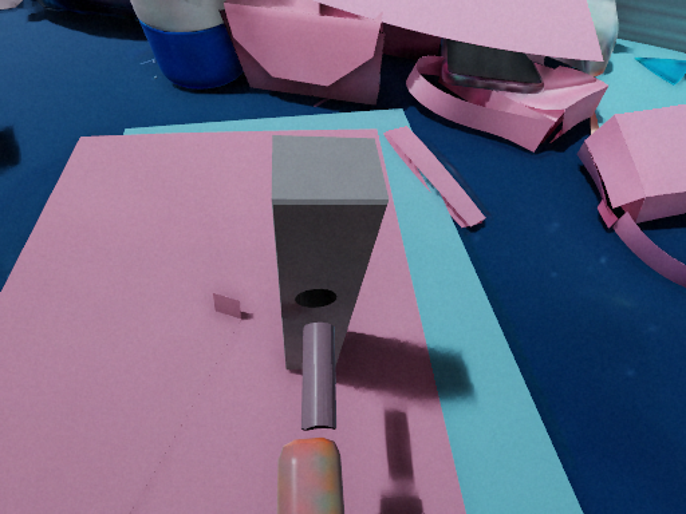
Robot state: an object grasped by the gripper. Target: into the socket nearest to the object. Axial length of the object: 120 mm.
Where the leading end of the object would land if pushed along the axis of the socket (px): (317, 302)
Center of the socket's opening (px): (316, 298)
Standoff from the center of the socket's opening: 7.9 mm
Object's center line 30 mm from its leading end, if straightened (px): (326, 446)
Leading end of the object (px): (318, 327)
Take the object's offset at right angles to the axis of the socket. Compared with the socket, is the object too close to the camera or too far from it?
Too far
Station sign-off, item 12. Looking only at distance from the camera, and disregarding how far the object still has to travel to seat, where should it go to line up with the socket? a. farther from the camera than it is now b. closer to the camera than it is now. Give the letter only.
b
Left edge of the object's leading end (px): (303, 328)
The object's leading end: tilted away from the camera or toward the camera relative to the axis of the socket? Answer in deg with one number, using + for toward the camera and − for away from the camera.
1
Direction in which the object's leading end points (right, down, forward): [-0.07, -0.85, 0.53]
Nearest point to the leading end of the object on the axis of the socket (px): (317, 323)
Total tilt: 2°
